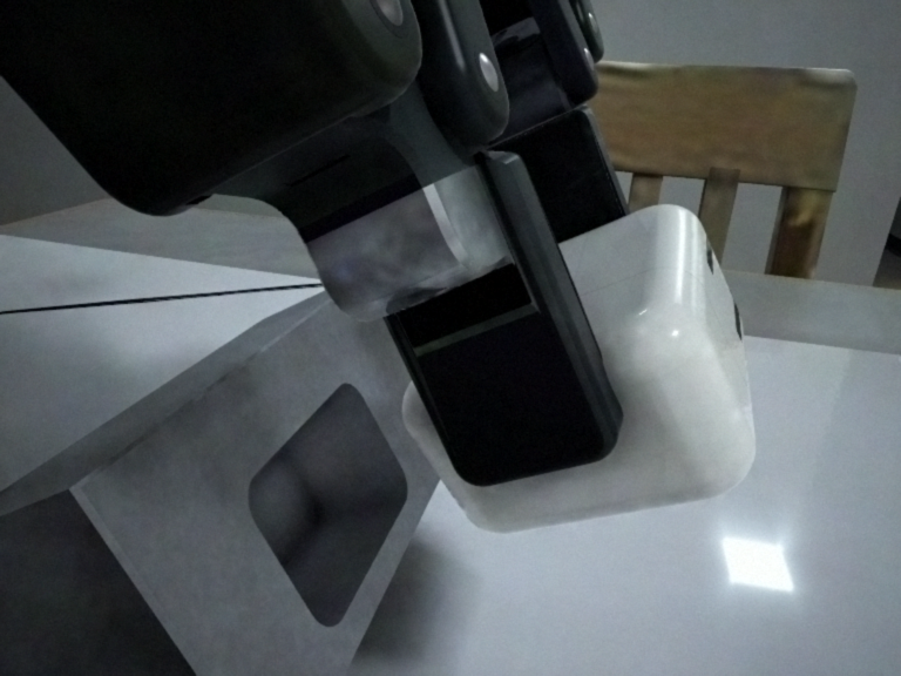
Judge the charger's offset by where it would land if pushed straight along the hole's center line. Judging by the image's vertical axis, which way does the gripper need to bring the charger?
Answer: Down

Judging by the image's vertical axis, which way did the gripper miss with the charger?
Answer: Up

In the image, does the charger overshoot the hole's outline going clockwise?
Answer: No.

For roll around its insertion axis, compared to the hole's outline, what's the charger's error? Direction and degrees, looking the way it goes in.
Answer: Counterclockwise 9°

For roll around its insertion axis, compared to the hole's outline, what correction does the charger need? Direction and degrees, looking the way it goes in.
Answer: Clockwise 9°

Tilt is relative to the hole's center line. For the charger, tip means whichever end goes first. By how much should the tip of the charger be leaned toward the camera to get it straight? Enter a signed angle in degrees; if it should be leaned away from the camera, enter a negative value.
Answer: 7°

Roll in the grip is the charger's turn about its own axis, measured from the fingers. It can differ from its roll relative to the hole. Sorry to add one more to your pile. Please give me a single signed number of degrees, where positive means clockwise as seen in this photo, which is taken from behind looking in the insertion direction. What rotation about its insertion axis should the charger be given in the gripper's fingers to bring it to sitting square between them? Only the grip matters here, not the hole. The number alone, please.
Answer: 10

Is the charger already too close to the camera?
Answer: Yes

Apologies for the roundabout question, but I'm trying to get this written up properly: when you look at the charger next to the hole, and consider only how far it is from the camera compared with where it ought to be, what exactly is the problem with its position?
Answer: It's too close to the camera

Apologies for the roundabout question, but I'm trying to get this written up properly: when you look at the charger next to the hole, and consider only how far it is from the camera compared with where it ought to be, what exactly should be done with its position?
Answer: Move it farther from the camera

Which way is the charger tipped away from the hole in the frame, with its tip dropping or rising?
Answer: rising

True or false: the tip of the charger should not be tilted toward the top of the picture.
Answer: True
